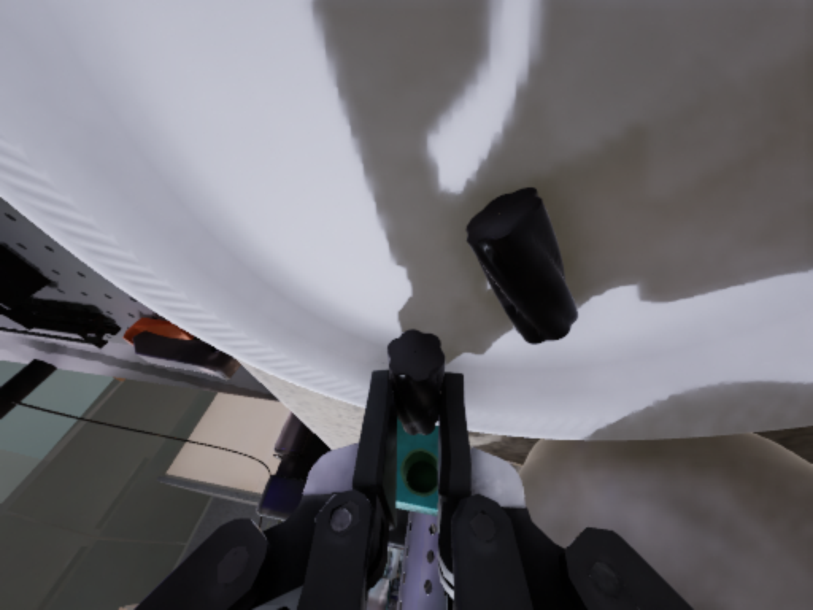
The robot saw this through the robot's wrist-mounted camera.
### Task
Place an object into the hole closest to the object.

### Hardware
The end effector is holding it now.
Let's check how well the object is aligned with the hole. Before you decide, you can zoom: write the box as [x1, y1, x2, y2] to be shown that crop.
[320, 300, 540, 520]
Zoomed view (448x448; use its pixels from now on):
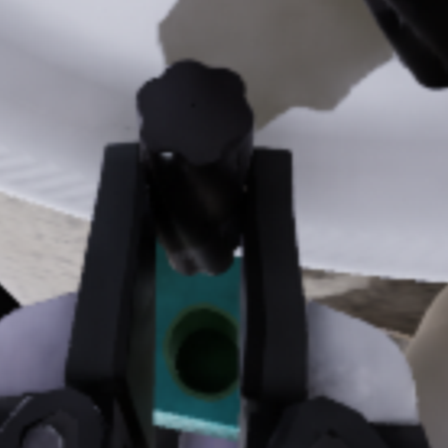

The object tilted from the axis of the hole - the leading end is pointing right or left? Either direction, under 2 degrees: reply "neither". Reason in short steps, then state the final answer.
Leading end at (199, 235)
30 mm back along its center line: (190, 151)
If it were straight, that would be at (188, 156)
The difference has a component of 2.1 px right
At about 6.93 px/mm, that's 2.1 / 6.93 = 0.3 mm
Its rear end leans asin(0.3 / 30) = 1° that way, so its leading end points left
Final answer: neither

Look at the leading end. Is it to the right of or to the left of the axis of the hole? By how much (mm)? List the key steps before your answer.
Leading end at (199, 235), hole at (206, 349)
Gap along the axis ≈ 42.6 mm
Pushed straight in, it lands at (209, 303)
Its miss has a component of 3.9 px right
Scale that way ≈ 4.31 px/mm
Offset = 3.9 / 4.31 = 0.9 mm
Final answer: right, 0.9 mm

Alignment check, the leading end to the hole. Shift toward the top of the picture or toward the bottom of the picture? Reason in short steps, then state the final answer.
Leading end at (199, 235), hole at (206, 349)
Gap along the axis ≈ 42.6 mm
Pushed straight in, it lands at (209, 303)
Its miss has a component of 46.3 px toward the top of the picture
Scale that way ≈ 4.8 px/mm
Offset = 46.3 / 4.8 = 9.6 mm
Final answer: down
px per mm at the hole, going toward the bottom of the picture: 5.0
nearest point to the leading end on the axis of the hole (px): (196, 292)
